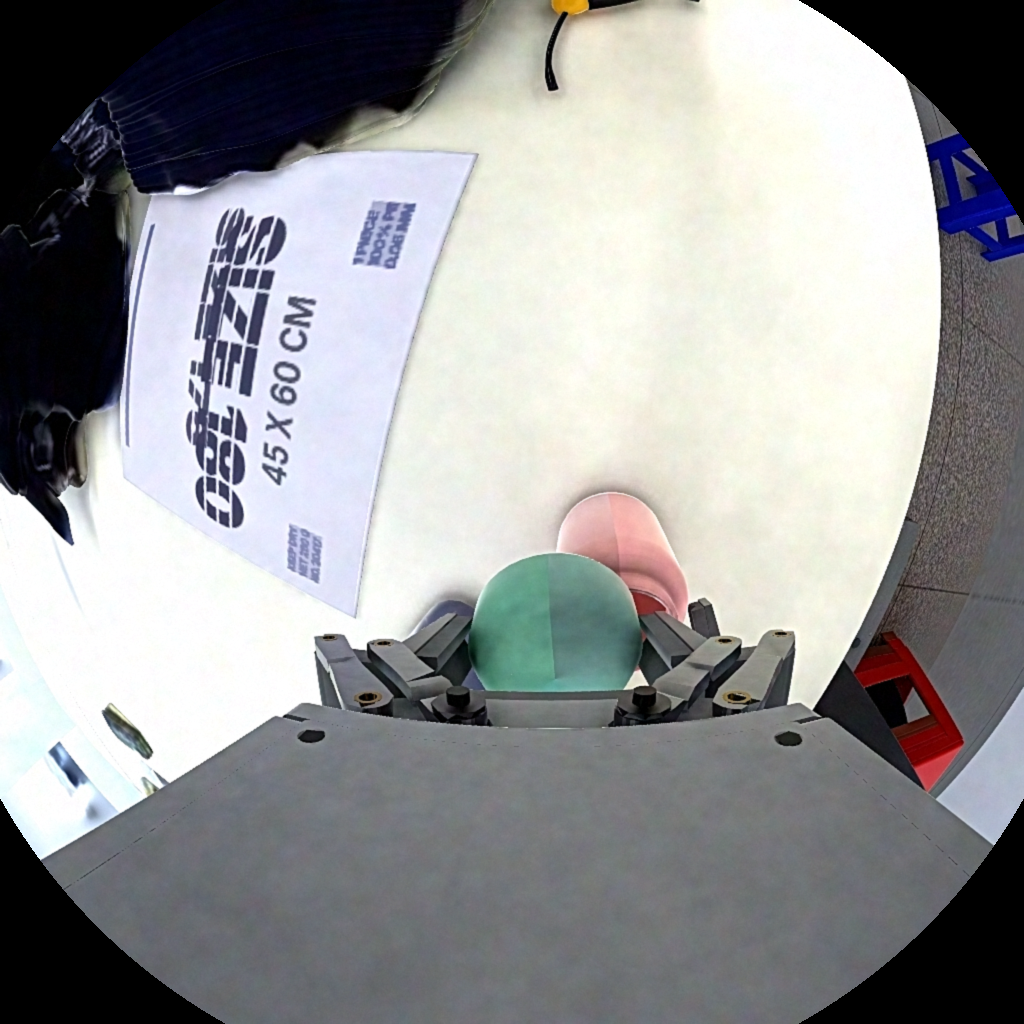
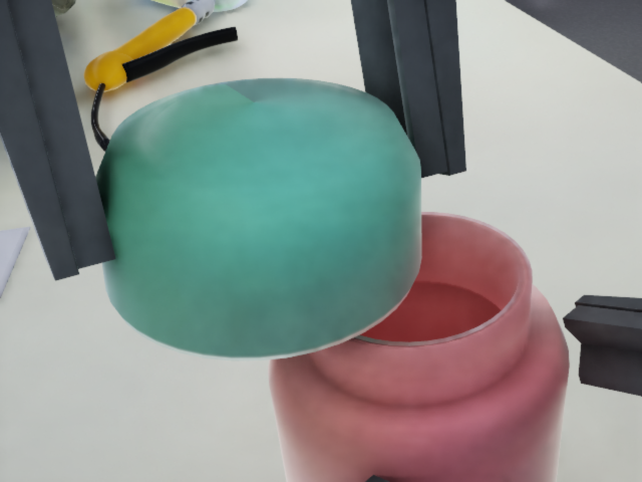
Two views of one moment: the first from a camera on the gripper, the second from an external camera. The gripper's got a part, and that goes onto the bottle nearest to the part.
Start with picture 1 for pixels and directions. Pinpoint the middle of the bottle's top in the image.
[622, 633]
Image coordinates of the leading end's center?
[555, 620]
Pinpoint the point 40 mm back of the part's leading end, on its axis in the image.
[555, 677]
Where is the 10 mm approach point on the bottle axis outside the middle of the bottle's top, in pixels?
[623, 646]
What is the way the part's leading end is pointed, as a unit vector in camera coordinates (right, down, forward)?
[0.09, -0.32, 0.94]
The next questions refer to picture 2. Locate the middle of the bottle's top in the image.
[413, 273]
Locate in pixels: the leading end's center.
[266, 264]
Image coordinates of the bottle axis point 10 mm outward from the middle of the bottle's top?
[412, 239]
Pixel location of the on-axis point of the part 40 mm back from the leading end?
[254, 106]
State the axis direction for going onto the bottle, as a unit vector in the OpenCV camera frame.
[0.09, 0.82, 0.56]
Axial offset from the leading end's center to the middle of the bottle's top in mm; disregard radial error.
7.7 mm
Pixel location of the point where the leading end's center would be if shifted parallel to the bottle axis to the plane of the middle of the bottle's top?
[270, 289]
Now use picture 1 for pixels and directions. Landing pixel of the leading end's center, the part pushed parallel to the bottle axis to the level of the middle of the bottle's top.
[556, 611]
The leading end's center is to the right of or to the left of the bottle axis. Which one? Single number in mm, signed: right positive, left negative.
-32.0
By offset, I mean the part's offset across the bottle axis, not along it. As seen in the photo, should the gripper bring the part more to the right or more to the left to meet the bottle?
It should bring it more to the right.
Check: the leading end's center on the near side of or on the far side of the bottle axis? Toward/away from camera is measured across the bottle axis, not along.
near side
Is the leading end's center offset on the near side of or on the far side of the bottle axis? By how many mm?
near side, 14.1 mm
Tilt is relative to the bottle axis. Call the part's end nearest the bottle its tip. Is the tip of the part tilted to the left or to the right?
The tip is tilted to the left.
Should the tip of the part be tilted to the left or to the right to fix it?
The tip should be tilted to the right.
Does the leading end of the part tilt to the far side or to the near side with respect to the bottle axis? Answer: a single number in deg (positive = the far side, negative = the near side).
0.2
